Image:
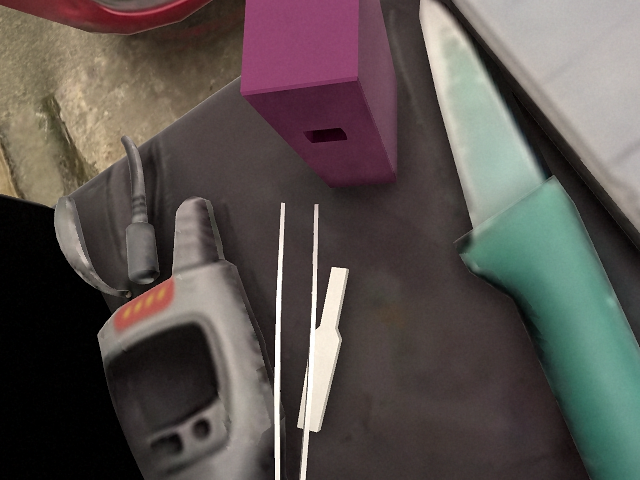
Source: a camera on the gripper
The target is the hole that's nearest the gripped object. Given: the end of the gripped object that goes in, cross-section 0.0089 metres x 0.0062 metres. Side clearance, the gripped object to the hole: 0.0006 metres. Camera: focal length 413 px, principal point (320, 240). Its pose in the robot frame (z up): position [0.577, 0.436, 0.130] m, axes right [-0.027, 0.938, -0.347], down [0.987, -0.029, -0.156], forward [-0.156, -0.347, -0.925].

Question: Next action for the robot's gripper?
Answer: Tilt the gripped object's back end 14° away from the camera, pivoting on its leading end. Twist it 20° counterclockwise, as seen from its back end. Shift the gripped object 0.58 cm right. Then push it straight in.

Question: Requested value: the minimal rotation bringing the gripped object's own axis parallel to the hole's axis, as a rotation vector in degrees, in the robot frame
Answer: [0, 12, -6]

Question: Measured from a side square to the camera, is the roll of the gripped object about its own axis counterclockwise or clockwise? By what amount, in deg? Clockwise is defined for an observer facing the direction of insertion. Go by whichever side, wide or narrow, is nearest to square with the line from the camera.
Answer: 0°

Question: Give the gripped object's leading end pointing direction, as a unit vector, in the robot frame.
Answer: [-0.97, -0.10, -0.22]

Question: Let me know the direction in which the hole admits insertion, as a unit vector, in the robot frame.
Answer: [-1.00, 0.00, 0.00]

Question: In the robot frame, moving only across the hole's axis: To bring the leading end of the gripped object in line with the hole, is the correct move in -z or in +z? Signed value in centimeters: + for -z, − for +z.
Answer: 0.20
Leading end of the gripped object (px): (299, 204)
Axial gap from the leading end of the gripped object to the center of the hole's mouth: 1.76 cm
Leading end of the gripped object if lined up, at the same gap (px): (323, 205)
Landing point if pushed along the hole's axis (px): (302, 135)
